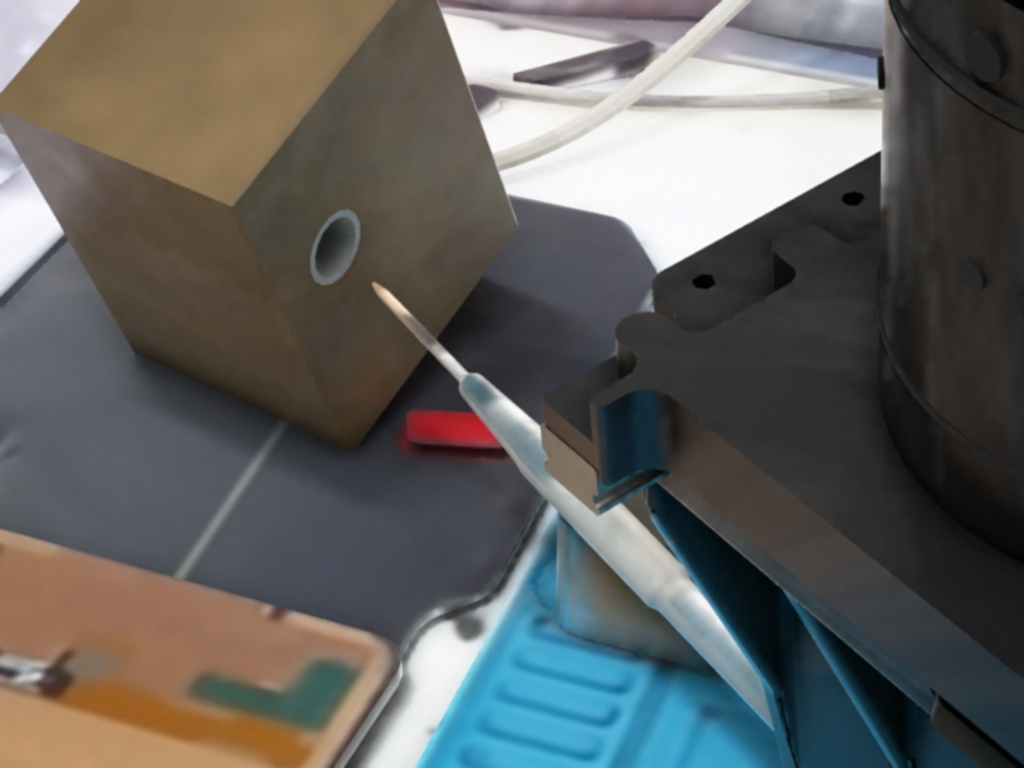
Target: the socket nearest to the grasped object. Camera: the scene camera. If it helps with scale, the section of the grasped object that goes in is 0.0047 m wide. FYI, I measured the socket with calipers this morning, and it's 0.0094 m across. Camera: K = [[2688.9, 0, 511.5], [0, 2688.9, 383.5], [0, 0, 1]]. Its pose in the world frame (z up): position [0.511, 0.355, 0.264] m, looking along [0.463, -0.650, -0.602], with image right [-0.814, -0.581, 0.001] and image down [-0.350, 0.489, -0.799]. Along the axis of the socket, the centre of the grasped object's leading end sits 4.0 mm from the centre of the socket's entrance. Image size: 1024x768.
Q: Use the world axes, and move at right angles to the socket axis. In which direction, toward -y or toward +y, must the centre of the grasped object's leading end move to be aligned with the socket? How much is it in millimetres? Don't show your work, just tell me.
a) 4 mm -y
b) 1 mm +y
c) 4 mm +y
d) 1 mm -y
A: c
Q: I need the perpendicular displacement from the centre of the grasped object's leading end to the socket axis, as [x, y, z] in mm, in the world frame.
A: [0.0, 3.5, 6.8]
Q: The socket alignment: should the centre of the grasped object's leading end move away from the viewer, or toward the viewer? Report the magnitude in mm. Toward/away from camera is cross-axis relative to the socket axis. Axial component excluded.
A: 7 mm toward
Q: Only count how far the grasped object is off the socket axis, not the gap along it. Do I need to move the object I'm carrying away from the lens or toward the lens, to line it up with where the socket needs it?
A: I need to move it toward the lens.
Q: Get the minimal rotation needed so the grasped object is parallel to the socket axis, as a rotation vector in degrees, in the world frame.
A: [0, 9, 18]
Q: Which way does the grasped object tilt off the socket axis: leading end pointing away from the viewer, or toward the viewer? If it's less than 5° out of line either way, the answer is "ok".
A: Away
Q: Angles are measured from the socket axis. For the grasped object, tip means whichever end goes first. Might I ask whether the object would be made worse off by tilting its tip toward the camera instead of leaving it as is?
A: No
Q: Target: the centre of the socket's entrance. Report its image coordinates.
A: x=335, y=247
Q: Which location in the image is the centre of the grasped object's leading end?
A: x=373, y=283
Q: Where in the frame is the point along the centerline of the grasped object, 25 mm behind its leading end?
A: x=471, y=384
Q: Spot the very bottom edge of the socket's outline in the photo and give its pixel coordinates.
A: x=322, y=277
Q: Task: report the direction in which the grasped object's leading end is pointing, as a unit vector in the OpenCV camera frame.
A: [-0.59, -0.60, 0.54]
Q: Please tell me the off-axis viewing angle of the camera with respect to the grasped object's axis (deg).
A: 54
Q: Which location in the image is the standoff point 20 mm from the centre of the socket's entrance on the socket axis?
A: x=444, y=293
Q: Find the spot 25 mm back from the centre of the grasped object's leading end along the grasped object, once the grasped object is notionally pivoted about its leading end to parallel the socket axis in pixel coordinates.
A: x=509, y=341
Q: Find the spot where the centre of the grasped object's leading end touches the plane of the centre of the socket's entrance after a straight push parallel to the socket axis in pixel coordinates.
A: x=352, y=274
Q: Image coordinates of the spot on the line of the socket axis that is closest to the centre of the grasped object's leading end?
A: x=356, y=256
